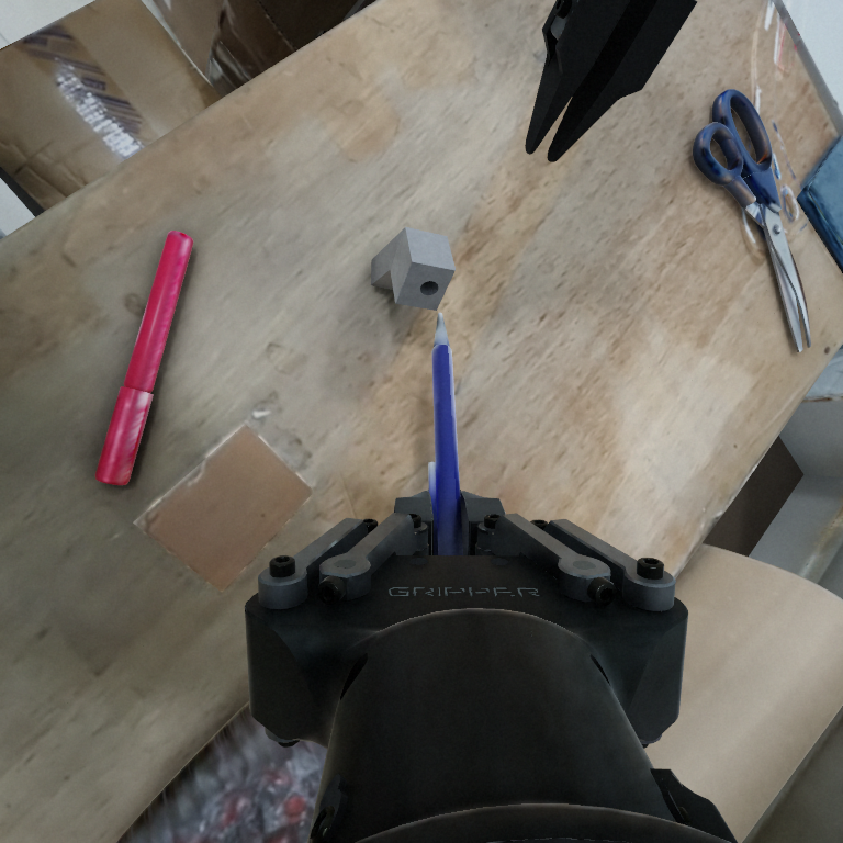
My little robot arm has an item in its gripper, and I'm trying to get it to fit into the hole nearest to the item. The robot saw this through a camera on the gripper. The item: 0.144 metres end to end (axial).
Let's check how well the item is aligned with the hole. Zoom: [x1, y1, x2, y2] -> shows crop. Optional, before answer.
[380, 230, 500, 350]
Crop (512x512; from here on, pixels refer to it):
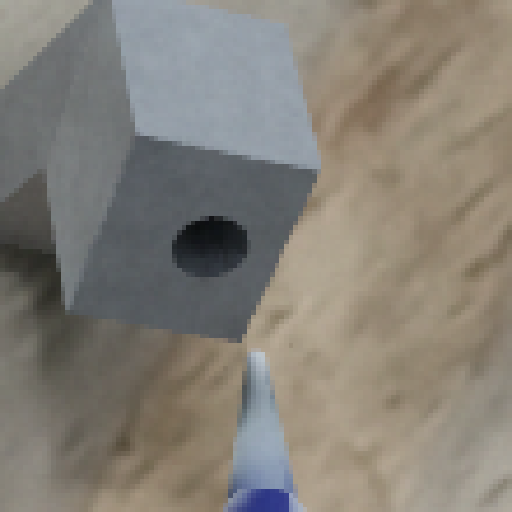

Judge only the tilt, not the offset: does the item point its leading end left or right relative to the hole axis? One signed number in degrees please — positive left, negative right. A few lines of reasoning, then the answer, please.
Leading end at (256, 356)
10 mm back along its center line: (259, 421)
If it were straight, that would be at (269, 417)
The difference has a component of 10.8 px left
At about 8.8 px/mm, that's 10.8 / 8.8 = 1.2 mm
Its rear end leans asin(1.2 / 10) = 7° that way, so its leading end points right
=> -7

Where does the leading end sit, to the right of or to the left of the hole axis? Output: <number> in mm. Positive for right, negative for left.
2.7

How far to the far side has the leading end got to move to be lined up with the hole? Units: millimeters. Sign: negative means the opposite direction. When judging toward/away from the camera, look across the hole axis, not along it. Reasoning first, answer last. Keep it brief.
Leading end at (256, 356), hole at (210, 247)
Gap along the axis ≈ 25.3 mm
Pushed straight in, it lands at (225, 213)
Its miss has a component of 30.4 px to the near side
Scale that way ≈ 6.34 px/mm
Offset = 30.4 / 6.34 = 4.8 mm
=> 4.8

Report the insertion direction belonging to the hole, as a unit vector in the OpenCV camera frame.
[-0.13, -0.80, 0.58]

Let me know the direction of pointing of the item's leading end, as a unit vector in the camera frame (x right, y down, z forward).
[-0.02, -0.84, 0.55]

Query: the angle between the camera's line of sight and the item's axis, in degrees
46

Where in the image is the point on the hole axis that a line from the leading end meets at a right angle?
(240, 391)
